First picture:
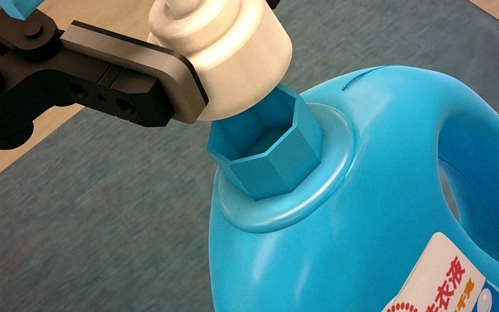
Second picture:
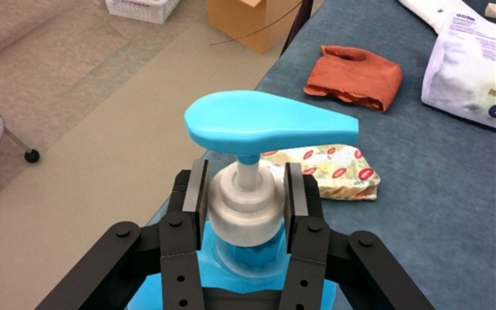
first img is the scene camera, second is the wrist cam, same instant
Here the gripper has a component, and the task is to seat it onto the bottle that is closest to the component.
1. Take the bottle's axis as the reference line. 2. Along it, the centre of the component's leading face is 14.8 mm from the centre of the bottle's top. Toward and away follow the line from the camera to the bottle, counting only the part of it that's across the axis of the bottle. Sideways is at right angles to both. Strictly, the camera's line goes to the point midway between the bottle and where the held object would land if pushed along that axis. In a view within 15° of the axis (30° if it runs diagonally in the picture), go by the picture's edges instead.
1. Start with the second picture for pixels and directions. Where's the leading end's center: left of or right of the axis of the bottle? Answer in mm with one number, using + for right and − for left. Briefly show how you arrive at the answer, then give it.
Leading end at (245, 213), bottle at (255, 226)
Gap along the axis ≈ 14.8 mm
Pushed straight on, it lands at (244, 229)
Its miss has a component of 10.7 px left
Scale that way ≈ 1.97 px/mm
Offset = 10.7 / 1.97 = 5.4 mm
Final answer: -5.4

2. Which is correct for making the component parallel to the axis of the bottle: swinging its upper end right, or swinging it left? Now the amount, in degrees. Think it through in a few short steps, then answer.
Leading end at (245, 213)
50 mm back along its center line: (248, 144)
If it were straight, that would be at (250, 144)
The difference has a component of 1.4 px left
At about 2.53 px/mm, that's 1.4 / 2.53 = 0.6 mm
Its upper end leans asin(0.6 / 50) = 1° that way, so its leading end points right
Final answer: 1 deg right

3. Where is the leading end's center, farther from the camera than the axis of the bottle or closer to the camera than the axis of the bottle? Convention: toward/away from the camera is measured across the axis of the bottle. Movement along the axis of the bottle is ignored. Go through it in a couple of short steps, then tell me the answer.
The second picture: leading end at (245, 213), bottle at (255, 226)
The first picture: leading end at (233, 71), bottle at (253, 122)
Let g be the gap along the axis, d the offset away from the second picture's camera, and s the offset to the right in the second picture
s ≈ -5.4 mm
In the second picture it looks 5.7 mm out along the axis: 0.53 g + 0.85 d + 0.02 s = 5.7
In the first picture it looks 14.5 mm out along the axis: 0.78 g - 0.54 d - 0.31 s = 14.5
Solving: g = 14.8 mm, d = -2.4 mm
Final answer: Closer

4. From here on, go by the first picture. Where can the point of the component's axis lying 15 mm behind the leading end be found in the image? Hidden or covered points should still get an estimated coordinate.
(207, 33)

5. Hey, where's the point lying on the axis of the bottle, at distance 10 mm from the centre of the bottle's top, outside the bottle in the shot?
(236, 99)

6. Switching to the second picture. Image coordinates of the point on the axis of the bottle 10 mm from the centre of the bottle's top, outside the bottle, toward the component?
(256, 216)

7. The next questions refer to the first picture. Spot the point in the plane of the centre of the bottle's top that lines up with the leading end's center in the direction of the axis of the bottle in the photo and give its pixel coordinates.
(257, 106)
